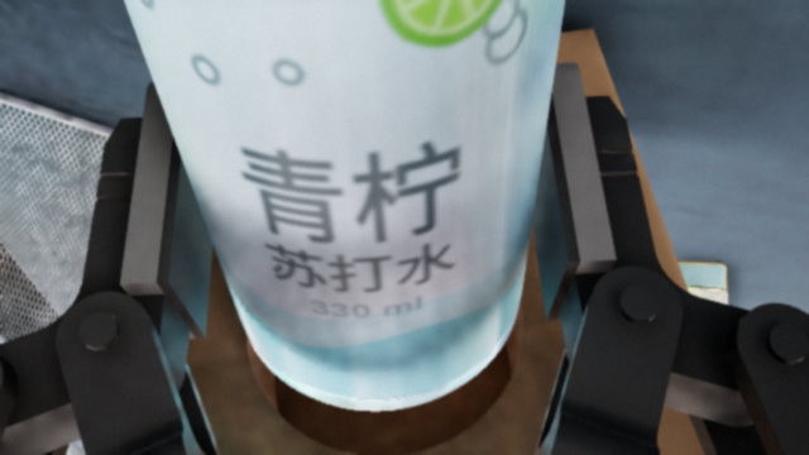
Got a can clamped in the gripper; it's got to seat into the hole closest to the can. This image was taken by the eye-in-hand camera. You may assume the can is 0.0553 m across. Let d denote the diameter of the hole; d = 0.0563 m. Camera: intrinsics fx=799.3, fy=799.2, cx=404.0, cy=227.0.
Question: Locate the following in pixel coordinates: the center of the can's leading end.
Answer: (380, 287)
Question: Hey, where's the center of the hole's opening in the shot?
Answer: (384, 316)
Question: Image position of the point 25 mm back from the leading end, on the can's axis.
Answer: (372, 207)
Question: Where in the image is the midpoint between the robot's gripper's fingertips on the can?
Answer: (367, 118)
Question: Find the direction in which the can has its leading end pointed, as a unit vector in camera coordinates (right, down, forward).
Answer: [0.03, 0.62, 0.78]
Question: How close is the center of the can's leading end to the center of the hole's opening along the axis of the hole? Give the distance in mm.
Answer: 6.0 mm
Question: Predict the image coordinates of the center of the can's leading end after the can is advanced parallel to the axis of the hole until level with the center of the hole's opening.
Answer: (382, 300)
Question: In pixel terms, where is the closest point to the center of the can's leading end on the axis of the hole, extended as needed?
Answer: (382, 304)
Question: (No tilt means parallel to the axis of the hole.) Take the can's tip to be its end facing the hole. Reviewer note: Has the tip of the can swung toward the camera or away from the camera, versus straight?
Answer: The tip has swung 8° toward the camera.
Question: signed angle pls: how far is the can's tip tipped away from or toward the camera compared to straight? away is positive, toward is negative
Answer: -8°
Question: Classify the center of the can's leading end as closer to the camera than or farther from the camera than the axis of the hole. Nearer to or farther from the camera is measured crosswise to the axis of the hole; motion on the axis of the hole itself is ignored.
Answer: Farther
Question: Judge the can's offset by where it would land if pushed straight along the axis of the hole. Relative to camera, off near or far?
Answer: Far
